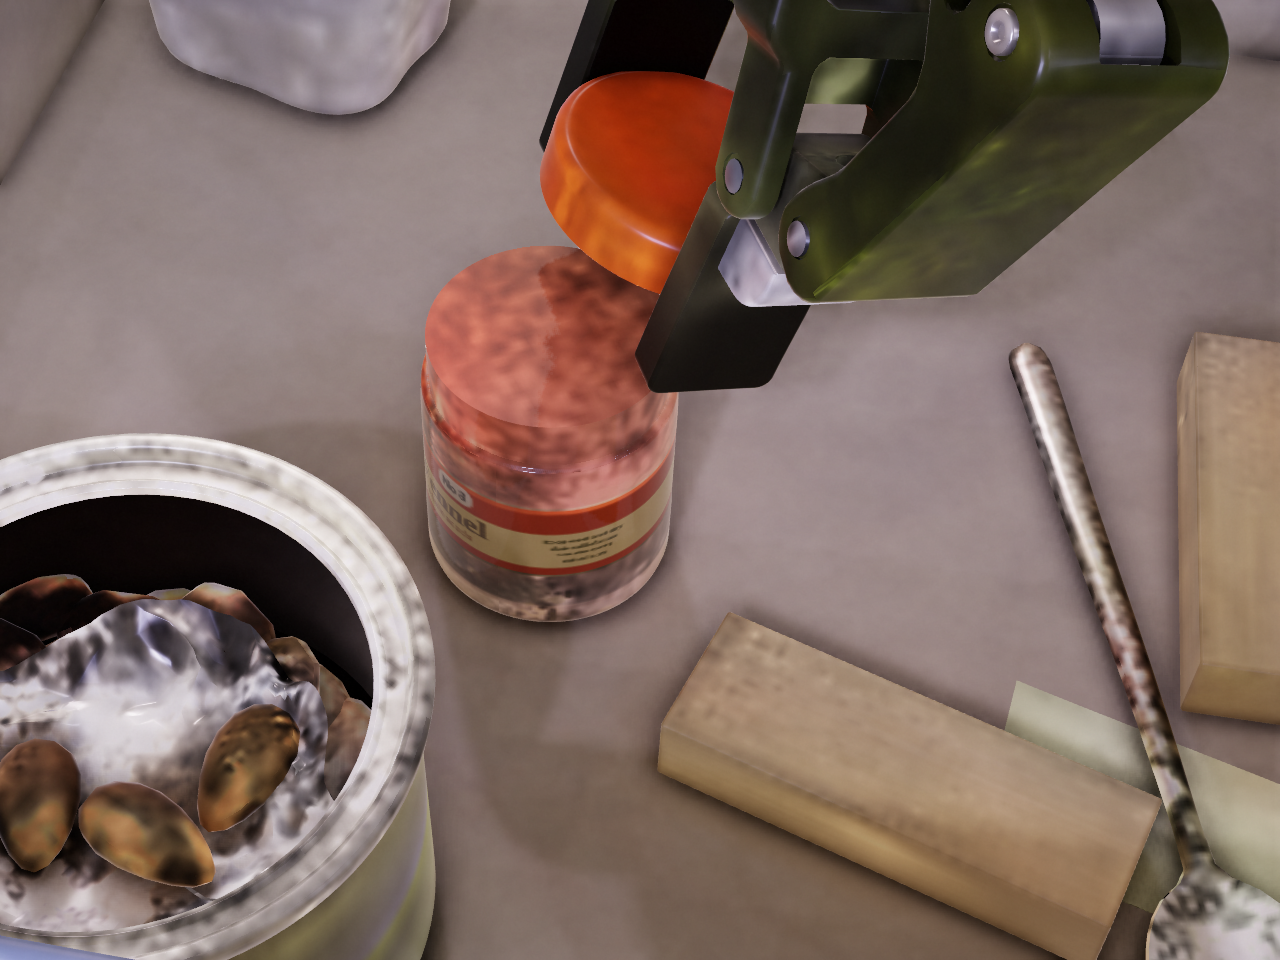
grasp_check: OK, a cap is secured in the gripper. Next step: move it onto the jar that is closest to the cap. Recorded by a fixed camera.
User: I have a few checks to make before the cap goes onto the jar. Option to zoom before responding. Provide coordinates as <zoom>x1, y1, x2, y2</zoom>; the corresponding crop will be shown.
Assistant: <zoom>290, 0, 990, 700</zoom>
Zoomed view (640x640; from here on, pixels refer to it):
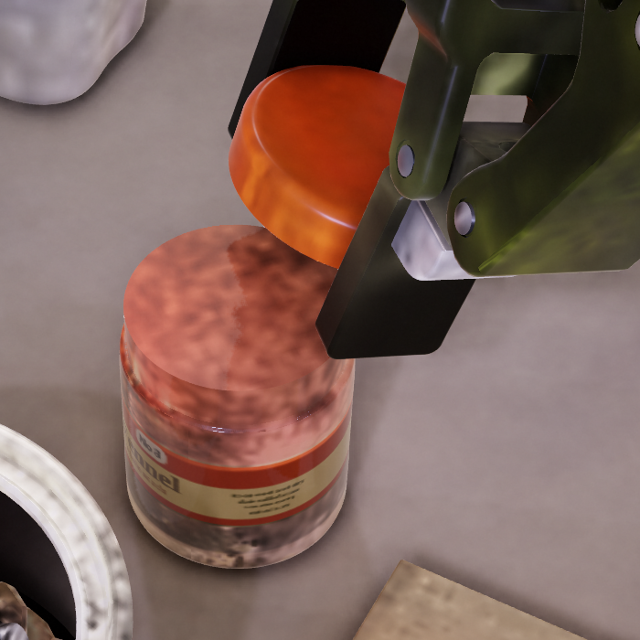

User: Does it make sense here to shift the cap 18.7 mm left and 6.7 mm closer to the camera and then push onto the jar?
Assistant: No. Tilt the cap's rear end 15° left and 5° closer to the camera, pivoting on its leading end. Then make that move, and guide it straight on.
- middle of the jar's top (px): [238, 304]
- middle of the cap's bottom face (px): [351, 190]
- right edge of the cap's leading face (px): [472, 222]
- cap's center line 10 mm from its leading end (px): [370, 145]
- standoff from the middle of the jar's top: 22.1 mm
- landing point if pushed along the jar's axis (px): [345, 280]
